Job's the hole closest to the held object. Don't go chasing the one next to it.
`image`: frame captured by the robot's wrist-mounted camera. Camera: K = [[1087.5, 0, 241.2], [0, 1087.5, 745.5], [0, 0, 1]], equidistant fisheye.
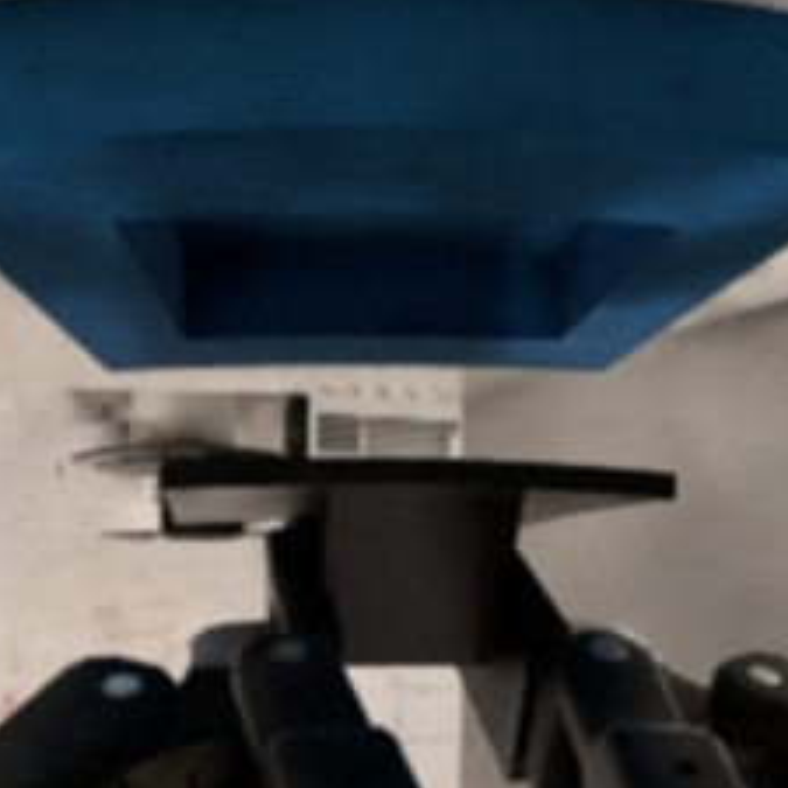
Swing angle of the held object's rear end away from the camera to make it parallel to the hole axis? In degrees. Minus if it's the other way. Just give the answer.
+1.0
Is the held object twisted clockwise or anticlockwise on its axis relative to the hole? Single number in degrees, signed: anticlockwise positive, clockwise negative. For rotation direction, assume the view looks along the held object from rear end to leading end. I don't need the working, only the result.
-6.3
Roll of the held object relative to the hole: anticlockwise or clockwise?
clockwise
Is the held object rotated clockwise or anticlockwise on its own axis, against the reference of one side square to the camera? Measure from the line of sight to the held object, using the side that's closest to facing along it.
clockwise
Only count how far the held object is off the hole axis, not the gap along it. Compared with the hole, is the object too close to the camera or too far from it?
Too far
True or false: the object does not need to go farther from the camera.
True
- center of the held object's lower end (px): (385, 480)
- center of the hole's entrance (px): (384, 286)
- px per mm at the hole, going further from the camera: 1.7
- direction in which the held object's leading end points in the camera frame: [-0.01, -0.99, -0.14]
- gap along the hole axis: 2.8 cm
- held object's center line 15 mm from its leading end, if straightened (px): (386, 578)
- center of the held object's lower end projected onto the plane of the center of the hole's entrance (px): (382, 302)
